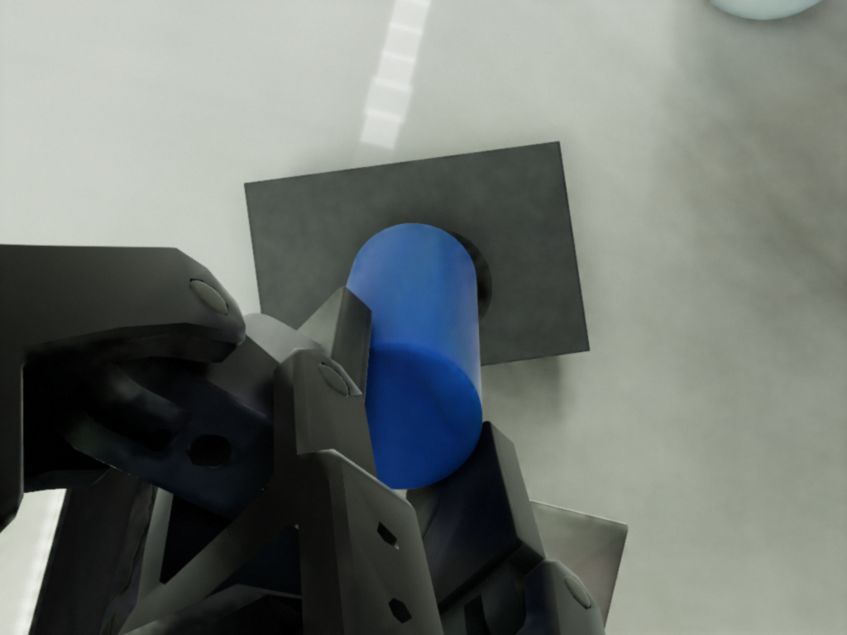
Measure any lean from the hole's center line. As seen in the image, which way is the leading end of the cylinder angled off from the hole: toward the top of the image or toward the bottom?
top
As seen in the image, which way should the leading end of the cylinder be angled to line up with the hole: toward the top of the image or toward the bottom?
bottom
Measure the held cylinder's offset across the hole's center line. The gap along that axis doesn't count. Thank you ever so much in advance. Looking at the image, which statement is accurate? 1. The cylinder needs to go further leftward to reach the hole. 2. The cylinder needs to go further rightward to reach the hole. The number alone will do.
2
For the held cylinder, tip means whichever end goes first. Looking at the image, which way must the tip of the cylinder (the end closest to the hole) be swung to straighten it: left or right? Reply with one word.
left
